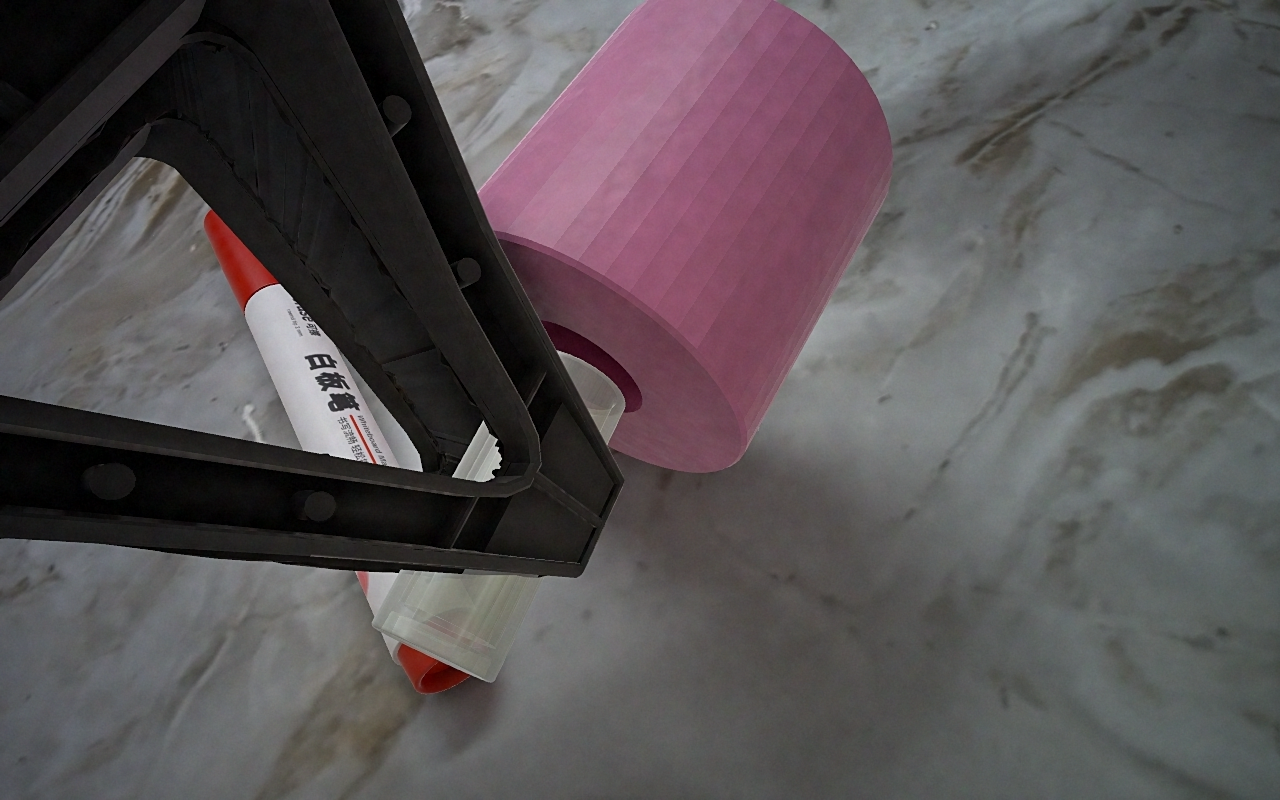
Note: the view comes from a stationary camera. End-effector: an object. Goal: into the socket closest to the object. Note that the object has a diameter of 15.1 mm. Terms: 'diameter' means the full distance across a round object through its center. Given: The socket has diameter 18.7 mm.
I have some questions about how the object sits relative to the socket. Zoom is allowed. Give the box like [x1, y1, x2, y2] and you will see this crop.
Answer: [260, 260, 760, 760]
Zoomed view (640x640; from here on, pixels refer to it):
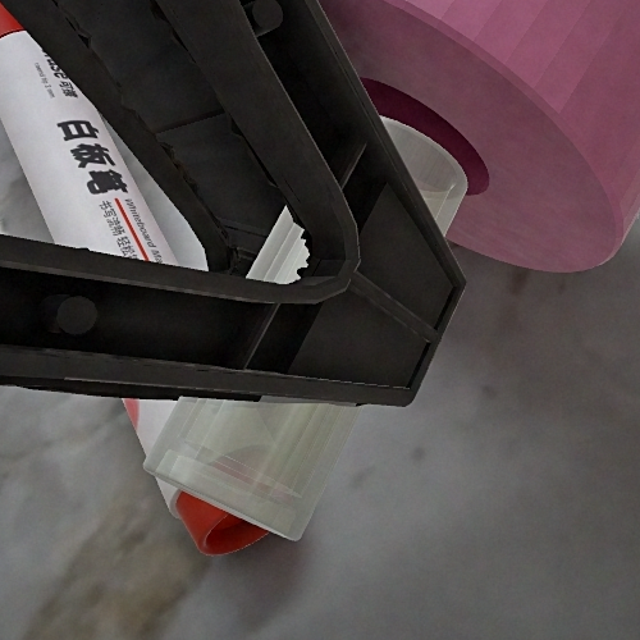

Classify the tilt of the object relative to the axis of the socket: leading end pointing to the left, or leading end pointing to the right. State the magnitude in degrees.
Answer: left, 6°

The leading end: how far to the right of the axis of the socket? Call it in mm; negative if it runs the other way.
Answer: 0

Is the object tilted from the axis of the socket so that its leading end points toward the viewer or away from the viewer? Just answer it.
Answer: away

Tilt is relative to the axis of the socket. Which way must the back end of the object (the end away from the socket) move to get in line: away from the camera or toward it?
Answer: Away from the camera

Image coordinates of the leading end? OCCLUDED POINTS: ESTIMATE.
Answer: (399, 156)

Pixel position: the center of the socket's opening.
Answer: (409, 138)

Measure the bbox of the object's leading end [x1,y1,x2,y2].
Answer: [331, 110, 468, 198]

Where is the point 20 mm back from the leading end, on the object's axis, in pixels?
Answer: (307, 333)

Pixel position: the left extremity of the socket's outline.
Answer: (333, 85)

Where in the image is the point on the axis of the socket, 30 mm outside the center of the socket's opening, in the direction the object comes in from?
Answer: (233, 393)

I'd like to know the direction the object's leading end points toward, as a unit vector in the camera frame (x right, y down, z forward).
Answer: [0.39, -0.82, 0.41]

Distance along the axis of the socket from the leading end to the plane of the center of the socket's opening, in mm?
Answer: 2 mm

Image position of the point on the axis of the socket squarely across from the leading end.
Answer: (397, 156)

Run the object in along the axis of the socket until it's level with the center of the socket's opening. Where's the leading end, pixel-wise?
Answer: (411, 138)

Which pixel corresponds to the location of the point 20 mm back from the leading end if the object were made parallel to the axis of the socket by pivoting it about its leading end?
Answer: (284, 323)
